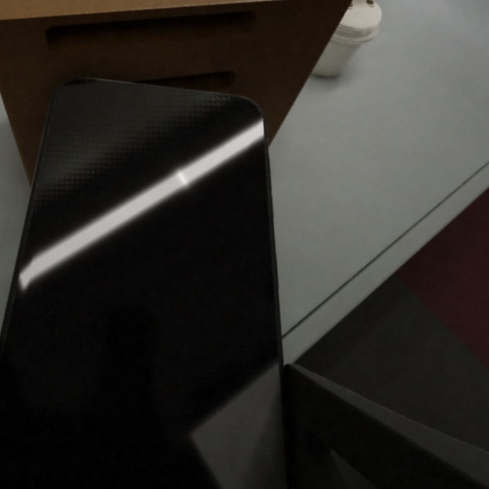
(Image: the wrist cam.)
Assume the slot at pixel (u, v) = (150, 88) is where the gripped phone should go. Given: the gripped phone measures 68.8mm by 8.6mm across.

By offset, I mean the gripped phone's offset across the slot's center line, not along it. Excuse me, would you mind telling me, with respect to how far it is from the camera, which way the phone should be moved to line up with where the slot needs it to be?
Farther from the camera
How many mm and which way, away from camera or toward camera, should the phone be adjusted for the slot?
12 mm away from the camera.
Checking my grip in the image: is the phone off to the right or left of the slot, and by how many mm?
Right, 3 mm
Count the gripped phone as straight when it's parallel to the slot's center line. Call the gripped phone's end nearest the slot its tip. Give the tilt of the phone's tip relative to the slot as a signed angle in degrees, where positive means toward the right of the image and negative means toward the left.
+20°
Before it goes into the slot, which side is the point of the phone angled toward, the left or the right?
It's angled toward the right.
